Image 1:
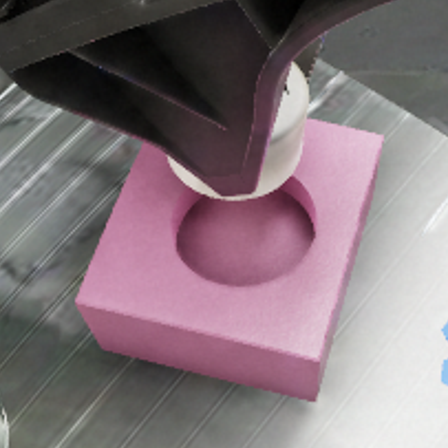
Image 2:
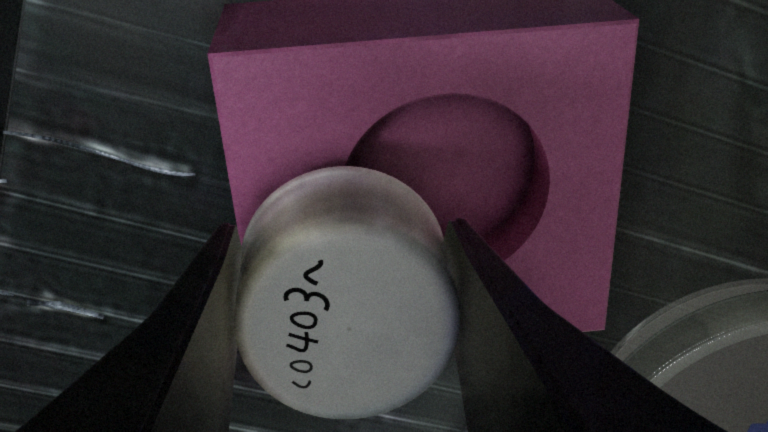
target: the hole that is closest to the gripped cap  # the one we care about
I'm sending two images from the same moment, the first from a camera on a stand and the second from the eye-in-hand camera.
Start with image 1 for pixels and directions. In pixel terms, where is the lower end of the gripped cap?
(233, 143)

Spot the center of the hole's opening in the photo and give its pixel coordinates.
(243, 221)

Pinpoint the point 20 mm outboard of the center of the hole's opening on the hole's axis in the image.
(239, 182)

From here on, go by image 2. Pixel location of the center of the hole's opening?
(445, 194)

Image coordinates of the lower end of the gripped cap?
(344, 262)

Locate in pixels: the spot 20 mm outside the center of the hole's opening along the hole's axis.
(463, 245)

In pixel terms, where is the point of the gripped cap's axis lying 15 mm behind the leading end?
(346, 298)

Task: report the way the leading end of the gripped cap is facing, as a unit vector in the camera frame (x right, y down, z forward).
[-0.08, -0.39, 0.92]

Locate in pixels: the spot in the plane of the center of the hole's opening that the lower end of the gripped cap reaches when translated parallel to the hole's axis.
(342, 244)

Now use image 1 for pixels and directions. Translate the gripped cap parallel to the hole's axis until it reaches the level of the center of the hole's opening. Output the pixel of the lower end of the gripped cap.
(235, 156)

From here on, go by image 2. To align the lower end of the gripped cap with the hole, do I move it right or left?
Right

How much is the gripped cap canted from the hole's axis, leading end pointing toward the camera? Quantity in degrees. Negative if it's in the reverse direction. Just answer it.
-6

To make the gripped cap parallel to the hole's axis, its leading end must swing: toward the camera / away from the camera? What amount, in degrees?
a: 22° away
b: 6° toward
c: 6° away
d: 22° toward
b

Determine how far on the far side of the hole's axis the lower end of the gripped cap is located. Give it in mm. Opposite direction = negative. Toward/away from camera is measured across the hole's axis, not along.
+7

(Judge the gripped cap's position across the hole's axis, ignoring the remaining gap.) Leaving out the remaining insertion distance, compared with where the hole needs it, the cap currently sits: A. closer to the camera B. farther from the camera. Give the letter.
B

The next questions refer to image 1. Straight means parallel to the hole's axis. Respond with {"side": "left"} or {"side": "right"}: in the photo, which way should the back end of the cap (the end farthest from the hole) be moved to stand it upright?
{"side": "left"}

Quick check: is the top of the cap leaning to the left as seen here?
No.
